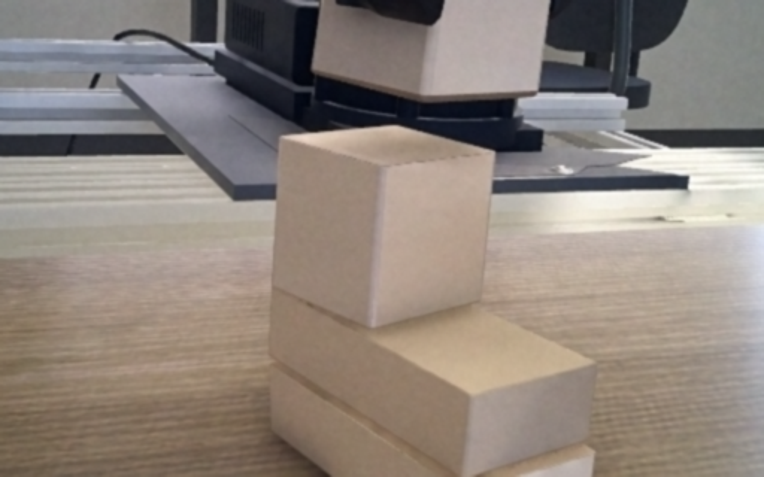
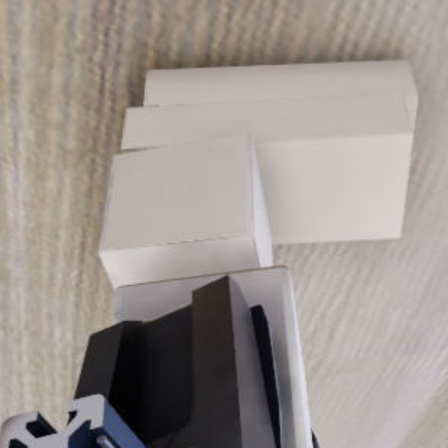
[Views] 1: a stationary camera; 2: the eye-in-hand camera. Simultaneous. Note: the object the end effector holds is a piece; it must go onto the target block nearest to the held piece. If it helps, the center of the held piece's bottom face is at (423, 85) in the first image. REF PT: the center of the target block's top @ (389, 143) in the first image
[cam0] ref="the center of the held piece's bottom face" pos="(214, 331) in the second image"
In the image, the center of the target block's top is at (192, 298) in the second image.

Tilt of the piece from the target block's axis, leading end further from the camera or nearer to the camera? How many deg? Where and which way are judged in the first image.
further, 0.3°
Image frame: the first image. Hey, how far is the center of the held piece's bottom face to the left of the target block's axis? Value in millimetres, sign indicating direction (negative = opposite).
-6
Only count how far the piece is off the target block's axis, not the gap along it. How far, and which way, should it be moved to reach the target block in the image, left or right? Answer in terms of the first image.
6 mm left
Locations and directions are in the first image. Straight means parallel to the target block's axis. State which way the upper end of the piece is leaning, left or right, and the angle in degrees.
Right, 1.8 degrees
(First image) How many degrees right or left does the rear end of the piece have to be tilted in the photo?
1.8° left.
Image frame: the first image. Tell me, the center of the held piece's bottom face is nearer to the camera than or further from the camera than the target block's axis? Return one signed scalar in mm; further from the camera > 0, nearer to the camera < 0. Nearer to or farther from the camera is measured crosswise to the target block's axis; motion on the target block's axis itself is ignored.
-2
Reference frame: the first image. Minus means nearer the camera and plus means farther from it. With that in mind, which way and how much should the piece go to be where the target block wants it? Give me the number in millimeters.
+2 mm
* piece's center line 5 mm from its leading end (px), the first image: (426, 58)
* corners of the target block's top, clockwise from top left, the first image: (277, 135), (396, 124), (500, 151), (380, 166)
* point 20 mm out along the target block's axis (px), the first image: (396, 36)
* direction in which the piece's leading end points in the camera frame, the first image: [-0.10, 0.96, 0.28]
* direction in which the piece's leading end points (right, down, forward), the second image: [-0.03, -0.76, 0.64]
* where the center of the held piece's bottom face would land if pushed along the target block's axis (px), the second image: (215, 285)
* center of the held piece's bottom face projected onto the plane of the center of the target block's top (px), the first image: (419, 147)
